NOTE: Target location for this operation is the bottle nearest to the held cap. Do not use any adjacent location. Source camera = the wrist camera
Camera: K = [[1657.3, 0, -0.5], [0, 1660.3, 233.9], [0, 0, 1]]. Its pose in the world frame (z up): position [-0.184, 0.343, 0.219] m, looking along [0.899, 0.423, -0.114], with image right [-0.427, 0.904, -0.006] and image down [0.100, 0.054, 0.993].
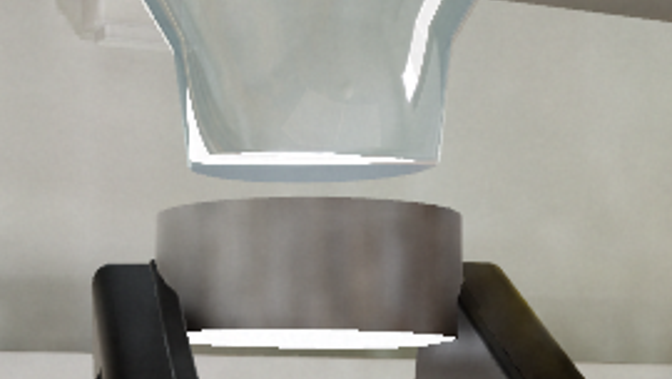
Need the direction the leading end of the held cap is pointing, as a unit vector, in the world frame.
[0.00, 0.02, -1.00]

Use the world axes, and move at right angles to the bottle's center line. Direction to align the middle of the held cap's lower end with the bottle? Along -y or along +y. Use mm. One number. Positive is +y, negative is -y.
2.9

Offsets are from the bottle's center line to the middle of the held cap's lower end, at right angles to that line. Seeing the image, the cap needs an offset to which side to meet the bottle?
The right

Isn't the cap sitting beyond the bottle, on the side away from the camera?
No

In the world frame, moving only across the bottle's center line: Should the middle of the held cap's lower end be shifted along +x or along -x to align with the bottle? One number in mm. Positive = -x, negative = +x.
-2.7

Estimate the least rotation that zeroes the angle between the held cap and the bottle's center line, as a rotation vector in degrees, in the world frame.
[-1, 0, 0]

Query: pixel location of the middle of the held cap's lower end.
(306, 217)

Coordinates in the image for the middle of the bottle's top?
(312, 165)

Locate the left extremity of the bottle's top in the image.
(186, 168)

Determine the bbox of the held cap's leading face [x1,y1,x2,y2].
[156, 196, 462, 235]

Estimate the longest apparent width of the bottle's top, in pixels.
254 px

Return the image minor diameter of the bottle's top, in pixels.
39 px

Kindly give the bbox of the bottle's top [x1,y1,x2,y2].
[186, 144, 441, 183]

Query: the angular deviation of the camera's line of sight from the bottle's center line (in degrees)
81°

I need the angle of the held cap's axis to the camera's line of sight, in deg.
83°

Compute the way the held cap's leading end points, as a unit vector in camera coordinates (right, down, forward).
[0.02, -0.99, 0.12]

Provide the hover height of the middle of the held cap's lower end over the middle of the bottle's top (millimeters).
5.8 mm

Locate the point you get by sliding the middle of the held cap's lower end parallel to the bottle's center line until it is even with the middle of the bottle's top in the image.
(305, 159)
